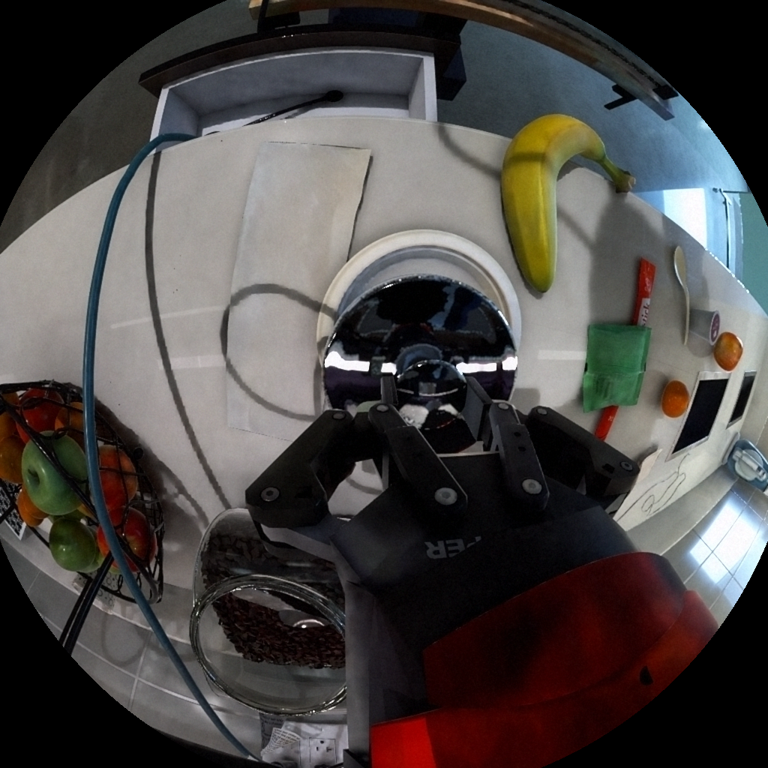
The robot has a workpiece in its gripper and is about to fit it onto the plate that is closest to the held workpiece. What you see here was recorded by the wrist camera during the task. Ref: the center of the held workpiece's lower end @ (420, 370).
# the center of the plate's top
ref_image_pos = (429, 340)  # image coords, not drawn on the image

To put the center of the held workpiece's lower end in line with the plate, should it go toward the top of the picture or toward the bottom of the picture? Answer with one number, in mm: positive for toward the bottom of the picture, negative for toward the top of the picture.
-19.8
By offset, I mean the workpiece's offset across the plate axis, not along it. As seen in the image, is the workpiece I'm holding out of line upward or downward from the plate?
downward
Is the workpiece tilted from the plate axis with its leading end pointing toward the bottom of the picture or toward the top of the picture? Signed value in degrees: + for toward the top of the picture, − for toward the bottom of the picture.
1
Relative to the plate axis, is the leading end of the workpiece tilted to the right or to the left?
right
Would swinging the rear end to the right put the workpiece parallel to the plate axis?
yes
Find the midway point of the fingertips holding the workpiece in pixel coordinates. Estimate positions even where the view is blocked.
(427, 391)
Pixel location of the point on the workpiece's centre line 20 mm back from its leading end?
(425, 381)
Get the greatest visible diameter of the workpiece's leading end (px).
184
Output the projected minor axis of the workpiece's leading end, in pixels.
172
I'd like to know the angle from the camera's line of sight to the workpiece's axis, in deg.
22
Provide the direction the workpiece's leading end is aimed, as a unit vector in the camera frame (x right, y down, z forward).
[-0.02, -0.39, 0.92]
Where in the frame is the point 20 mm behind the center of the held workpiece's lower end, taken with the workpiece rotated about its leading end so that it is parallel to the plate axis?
(427, 381)
